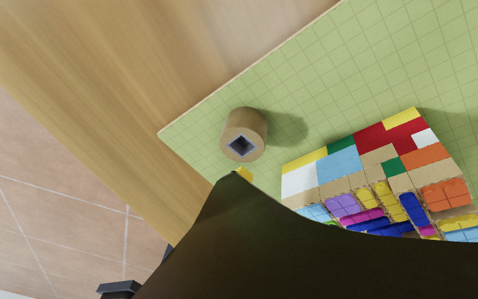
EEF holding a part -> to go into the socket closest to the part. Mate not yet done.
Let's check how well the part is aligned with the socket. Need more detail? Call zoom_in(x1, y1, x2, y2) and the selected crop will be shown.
zoom_in(190, 100, 290, 200)
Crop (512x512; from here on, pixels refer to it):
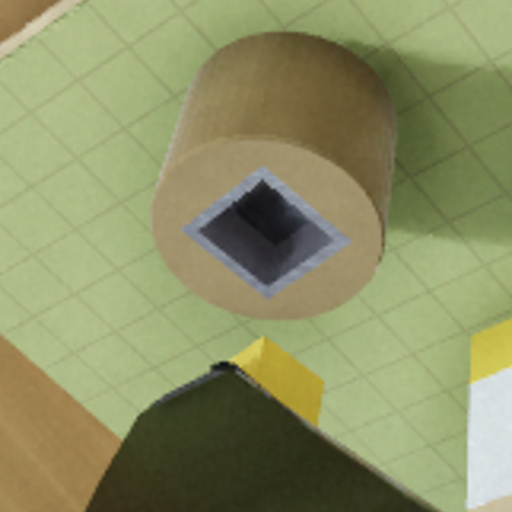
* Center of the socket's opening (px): (265, 235)
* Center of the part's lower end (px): (267, 377)
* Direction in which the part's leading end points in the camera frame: [0.16, -0.65, 0.74]
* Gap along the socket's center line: 17.5 mm
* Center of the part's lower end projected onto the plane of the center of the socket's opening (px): (290, 257)

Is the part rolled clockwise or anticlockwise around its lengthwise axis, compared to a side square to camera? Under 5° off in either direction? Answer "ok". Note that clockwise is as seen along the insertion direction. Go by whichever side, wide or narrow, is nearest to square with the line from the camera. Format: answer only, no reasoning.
Clockwise

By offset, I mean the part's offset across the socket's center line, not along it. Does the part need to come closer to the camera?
Yes.

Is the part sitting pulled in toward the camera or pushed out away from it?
Pushed out away from the camera, 2.2 mm.

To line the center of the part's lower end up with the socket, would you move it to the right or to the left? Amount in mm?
Left, 3.1 mm

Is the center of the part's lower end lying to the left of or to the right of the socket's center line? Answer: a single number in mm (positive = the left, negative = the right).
-3.1

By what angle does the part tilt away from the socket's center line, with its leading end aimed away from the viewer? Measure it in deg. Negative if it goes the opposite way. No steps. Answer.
0
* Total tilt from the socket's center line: 1°
